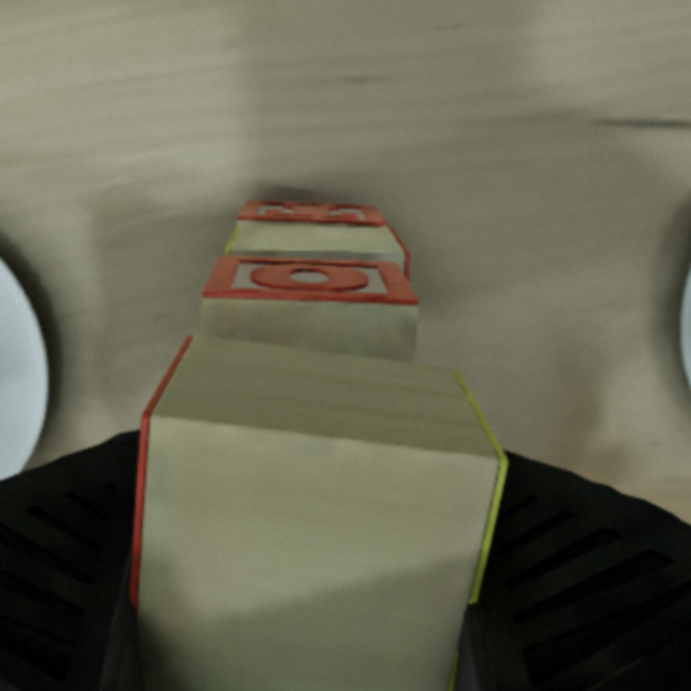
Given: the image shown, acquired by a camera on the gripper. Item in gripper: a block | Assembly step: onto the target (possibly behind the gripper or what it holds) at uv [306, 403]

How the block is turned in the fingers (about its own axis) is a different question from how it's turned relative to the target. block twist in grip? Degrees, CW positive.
+7.4°
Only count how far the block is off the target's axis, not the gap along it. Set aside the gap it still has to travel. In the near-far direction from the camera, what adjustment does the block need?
Move it nearer the camera.
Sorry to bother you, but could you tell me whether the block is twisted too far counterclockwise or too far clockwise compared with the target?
Clockwise
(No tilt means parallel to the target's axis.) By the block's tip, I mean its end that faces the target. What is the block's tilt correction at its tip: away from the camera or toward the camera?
The tip needs 1.7° toward the camera.
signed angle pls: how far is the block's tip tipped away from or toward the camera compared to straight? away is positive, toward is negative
+1.7°
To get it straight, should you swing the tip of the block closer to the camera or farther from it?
closer
